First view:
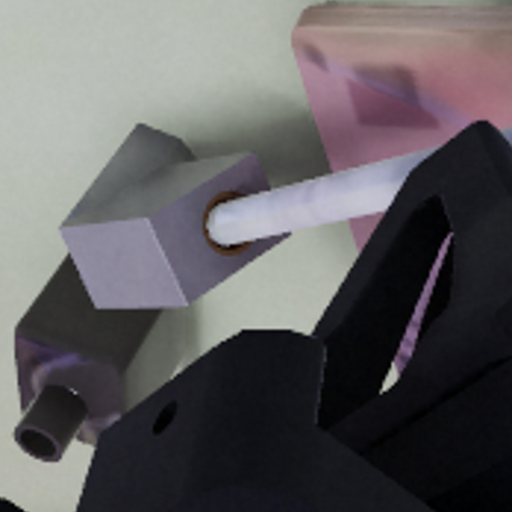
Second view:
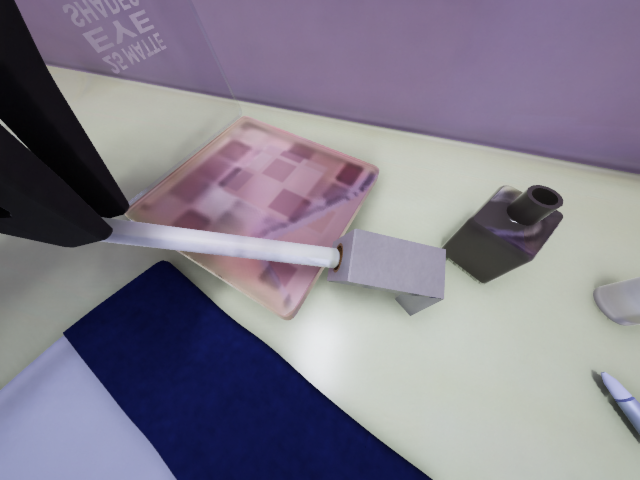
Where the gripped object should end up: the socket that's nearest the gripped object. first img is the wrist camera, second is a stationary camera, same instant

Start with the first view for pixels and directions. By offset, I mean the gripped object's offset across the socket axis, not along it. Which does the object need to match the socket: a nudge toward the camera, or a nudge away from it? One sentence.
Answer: It needs a nudge away from the camera.

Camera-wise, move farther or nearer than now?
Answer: Farther

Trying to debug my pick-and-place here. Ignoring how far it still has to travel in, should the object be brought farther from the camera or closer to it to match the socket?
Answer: Farther

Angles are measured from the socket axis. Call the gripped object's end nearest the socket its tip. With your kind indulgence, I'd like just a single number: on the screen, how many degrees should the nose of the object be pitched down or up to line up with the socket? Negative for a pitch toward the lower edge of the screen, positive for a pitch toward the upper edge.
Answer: +4°

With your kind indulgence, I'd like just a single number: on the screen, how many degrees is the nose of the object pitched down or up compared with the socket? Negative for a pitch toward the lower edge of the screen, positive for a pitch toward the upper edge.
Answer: -4°

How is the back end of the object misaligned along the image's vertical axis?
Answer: Tilted up
